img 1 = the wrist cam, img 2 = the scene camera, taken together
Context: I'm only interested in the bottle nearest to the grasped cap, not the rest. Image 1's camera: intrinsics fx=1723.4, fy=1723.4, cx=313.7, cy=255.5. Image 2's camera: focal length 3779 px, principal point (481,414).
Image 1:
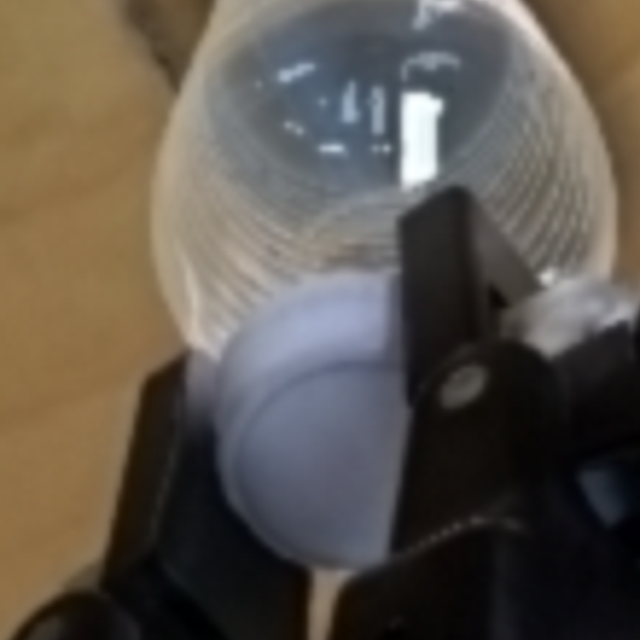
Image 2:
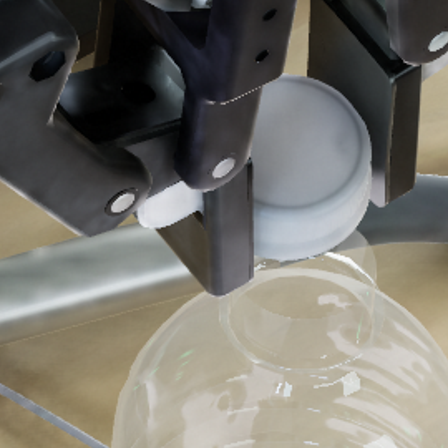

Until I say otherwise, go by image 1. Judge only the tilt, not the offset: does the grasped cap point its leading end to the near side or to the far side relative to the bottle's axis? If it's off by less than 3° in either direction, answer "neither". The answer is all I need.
Near side

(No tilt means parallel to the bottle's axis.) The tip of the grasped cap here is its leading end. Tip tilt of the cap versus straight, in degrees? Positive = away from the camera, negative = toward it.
-14°

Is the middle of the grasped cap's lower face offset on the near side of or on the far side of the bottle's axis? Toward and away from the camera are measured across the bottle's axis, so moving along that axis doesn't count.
Near side

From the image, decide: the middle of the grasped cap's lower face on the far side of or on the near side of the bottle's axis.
Near side

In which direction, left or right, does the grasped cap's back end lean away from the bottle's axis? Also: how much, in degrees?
0°
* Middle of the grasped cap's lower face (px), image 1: (358,394)
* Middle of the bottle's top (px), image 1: (392,307)
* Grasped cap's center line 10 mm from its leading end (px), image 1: (362,456)
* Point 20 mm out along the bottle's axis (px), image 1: (398,369)
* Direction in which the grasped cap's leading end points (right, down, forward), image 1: [-0.01, -0.50, 0.86]
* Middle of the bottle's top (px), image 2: (301,304)
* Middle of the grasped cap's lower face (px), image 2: (281,182)
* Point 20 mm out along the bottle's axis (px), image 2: (306,221)
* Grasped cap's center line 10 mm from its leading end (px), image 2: (285,151)
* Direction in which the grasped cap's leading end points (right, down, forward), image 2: [-0.10, 0.44, 0.89]
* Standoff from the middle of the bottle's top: 28.3 mm
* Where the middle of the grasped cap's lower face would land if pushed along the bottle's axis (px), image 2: (275,300)
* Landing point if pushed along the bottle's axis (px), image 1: (355,303)

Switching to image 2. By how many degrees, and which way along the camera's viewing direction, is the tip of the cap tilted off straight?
13° away from the camera
